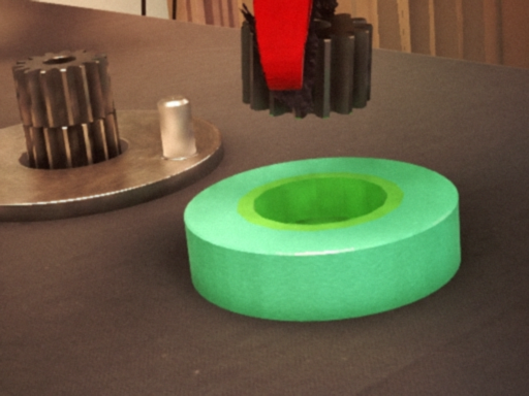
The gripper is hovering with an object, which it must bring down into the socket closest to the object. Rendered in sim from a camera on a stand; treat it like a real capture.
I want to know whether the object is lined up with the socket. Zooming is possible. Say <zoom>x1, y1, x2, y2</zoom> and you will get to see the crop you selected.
<zoom>170, 10, 450, 290</zoom>
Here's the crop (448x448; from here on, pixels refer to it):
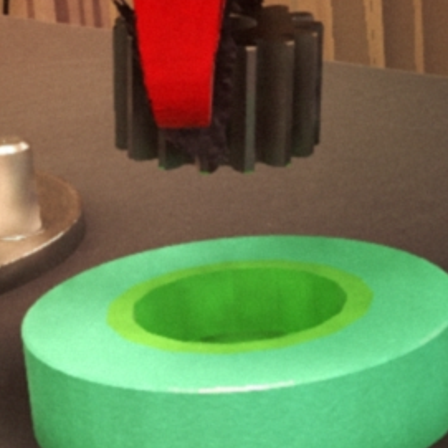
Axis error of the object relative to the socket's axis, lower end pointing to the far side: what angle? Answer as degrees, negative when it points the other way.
+2.4
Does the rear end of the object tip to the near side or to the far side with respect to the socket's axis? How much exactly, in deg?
Near side, 2.4 degrees
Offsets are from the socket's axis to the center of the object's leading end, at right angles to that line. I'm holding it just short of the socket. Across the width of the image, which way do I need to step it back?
To the right.
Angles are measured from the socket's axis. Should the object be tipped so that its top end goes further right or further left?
left
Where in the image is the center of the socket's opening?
x=238, y=303
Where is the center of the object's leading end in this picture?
x=216, y=142
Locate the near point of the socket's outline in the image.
x=242, y=342
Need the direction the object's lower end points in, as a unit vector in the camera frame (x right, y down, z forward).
[0.00, 0.93, 0.38]
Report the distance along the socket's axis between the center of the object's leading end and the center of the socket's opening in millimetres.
35.7 mm
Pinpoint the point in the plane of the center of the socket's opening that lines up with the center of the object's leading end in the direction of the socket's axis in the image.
x=229, y=304
